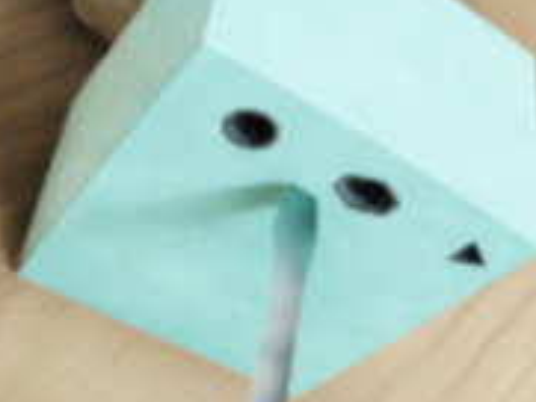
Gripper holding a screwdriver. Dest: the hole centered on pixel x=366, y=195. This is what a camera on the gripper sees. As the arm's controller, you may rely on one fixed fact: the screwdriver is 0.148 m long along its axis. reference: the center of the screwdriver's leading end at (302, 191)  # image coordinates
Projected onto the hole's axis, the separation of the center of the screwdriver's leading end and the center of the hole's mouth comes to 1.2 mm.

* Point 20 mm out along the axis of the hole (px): (356, 299)
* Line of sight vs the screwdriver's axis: 53 degrees
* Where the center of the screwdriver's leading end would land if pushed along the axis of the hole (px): (303, 185)
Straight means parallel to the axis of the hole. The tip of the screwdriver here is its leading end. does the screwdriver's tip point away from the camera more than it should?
no
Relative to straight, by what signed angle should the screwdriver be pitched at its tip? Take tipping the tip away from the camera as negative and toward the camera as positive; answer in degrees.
-4°
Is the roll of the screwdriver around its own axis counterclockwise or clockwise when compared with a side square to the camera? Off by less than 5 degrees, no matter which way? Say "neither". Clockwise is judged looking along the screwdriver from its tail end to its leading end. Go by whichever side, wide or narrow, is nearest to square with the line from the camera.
Clockwise
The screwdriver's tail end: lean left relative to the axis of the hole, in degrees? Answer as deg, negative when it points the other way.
+1
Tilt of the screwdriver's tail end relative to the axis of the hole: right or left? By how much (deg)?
1 degree left
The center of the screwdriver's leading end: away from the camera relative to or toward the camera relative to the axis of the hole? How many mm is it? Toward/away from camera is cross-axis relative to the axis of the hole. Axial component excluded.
0.4 mm toward
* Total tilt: 4 degrees
